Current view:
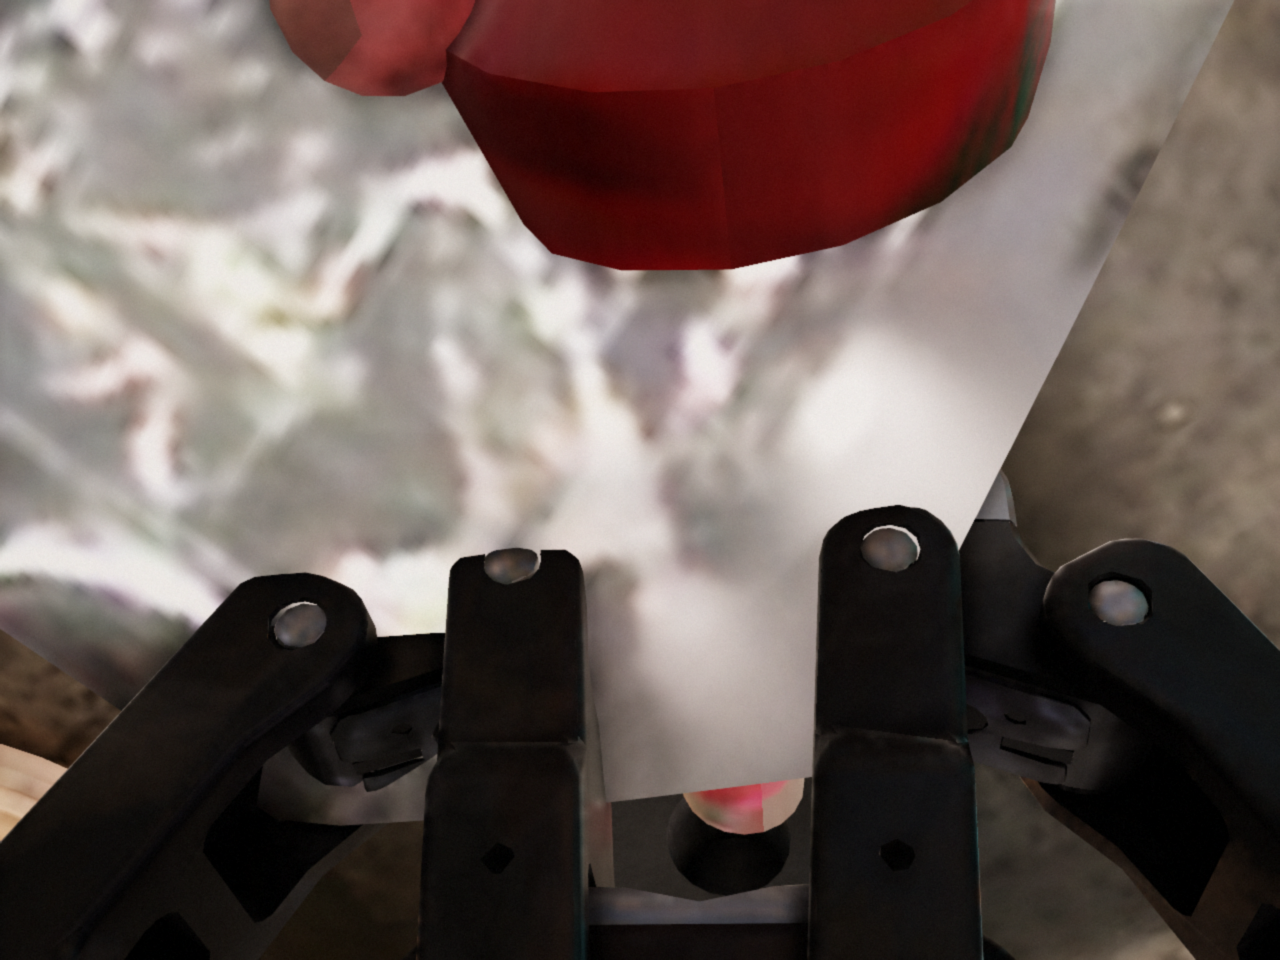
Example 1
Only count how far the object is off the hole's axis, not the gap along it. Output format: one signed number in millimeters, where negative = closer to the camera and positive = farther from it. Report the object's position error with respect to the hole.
-7.5
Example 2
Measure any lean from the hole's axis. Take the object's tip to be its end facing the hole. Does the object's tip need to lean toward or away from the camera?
It needs to lean away from the camera.
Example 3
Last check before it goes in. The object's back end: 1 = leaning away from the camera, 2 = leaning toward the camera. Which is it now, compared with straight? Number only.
1
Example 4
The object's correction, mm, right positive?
-3.8 mm
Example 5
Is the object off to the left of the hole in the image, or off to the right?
It's off to the right.
